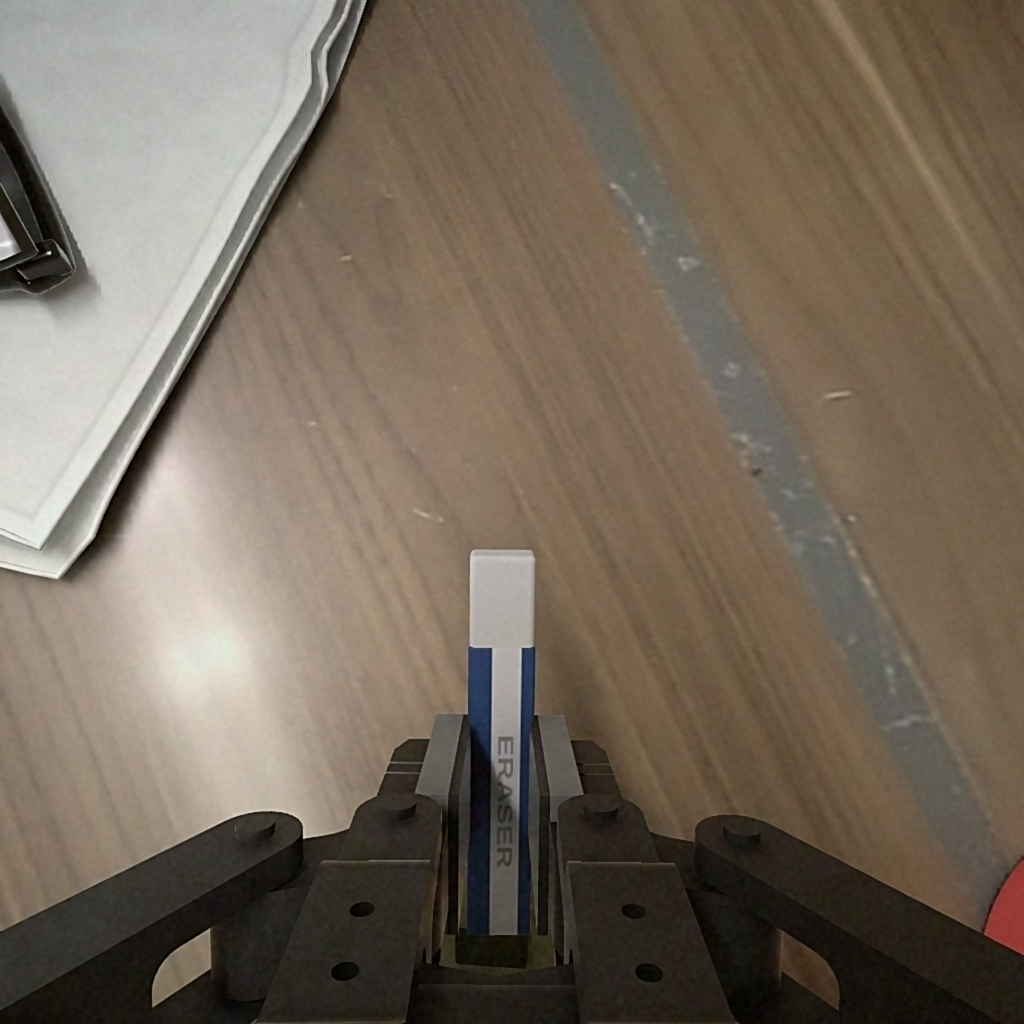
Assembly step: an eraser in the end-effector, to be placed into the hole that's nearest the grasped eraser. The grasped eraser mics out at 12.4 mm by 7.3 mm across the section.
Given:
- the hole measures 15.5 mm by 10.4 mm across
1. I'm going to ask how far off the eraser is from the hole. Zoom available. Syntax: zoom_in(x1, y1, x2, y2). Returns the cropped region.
zoom_in(340, 710, 640, 1010)
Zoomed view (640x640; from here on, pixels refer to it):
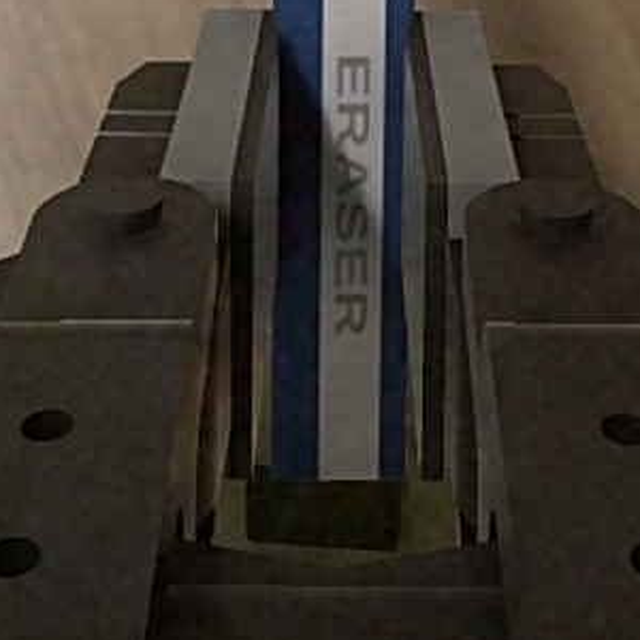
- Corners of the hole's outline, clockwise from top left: (245, 464), (407, 475), (418, 553), (245, 542)
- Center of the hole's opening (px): (329, 507)
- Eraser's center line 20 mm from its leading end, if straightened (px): (365, 257)
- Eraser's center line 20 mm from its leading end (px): (340, 255)
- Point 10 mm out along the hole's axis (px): (343, 408)
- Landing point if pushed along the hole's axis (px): (332, 494)
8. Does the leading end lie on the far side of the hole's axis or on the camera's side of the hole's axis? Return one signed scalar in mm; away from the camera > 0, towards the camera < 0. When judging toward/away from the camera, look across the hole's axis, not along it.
+1.9
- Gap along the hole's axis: 3.8 mm
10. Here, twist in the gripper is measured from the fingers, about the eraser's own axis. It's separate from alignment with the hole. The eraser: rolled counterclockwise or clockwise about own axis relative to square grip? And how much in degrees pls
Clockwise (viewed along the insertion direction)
1 deg counterclockwise
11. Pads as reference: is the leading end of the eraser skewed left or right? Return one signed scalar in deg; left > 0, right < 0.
0
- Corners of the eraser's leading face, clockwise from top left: (272, 431), (402, 430), (406, 482), (269, 483)
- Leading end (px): (337, 456)
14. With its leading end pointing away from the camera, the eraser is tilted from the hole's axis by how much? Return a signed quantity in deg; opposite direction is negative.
+1
